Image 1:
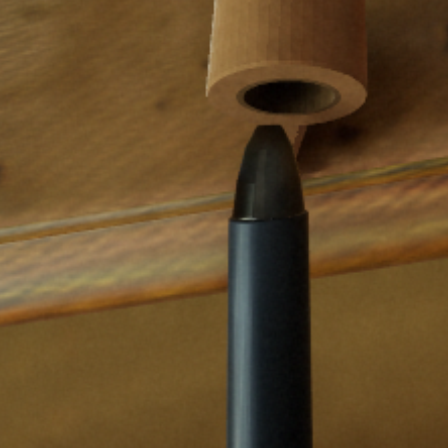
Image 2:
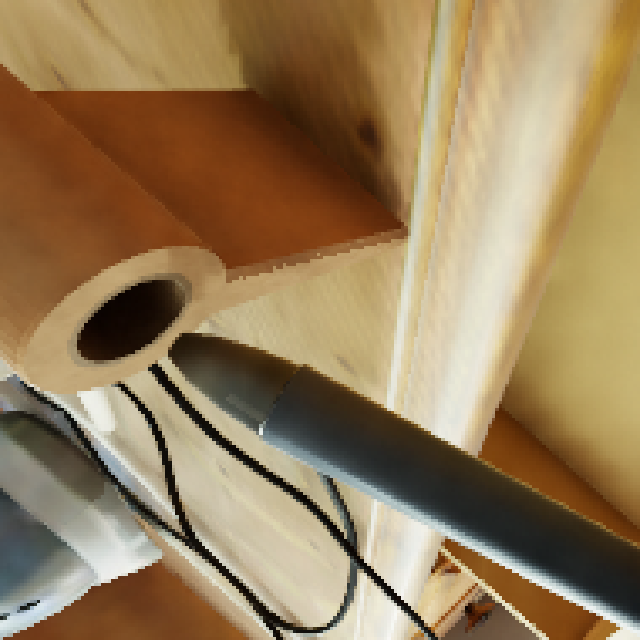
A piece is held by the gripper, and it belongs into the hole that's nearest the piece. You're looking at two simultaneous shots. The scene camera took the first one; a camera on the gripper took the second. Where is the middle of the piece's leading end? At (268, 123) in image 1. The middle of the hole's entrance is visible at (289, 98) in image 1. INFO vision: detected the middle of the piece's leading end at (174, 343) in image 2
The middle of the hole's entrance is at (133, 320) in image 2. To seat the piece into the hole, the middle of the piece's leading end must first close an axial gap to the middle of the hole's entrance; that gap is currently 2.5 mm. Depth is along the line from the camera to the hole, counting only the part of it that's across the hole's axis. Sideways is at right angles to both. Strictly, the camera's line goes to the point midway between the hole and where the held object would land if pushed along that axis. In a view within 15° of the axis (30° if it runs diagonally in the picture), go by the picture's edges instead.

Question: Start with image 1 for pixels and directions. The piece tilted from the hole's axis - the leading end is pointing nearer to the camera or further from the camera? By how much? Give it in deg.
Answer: Nearer, 15°
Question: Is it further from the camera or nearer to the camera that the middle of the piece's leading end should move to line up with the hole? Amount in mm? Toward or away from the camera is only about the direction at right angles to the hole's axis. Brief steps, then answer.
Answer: Image 1: leading end at (268, 123), hole at (289, 98)
Image 2: leading end at (174, 343), hole at (133, 320)
Let g be the gap along the axis, d the offset away from image 1's camera, and s the offset to the right in image 1
s ≈ -2.6 mm
In image 1 it looks 3.5 mm out along the axis: 0.92 g + 0.4 d + 0.01 s = 3.5
In image 2 it looks -1.0 mm across the axis (down is positive): -0.81 d - 0.59 s = -1.0
Solving: g = 2.5 mm, d = 3.1 mm
Answer: Nearer, 3.1 mm
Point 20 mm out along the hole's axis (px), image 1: (285, 247)
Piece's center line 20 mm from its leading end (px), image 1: (269, 275)
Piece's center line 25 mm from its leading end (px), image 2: (388, 457)
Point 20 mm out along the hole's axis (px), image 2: (281, 448)
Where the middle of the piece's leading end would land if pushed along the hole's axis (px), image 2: (156, 327)
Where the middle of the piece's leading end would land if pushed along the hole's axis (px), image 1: (269, 107)
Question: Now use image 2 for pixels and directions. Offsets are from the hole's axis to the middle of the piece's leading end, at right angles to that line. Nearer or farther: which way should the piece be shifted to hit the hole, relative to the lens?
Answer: Nearer
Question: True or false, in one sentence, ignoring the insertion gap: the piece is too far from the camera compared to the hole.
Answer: True, it is too far from the camera.
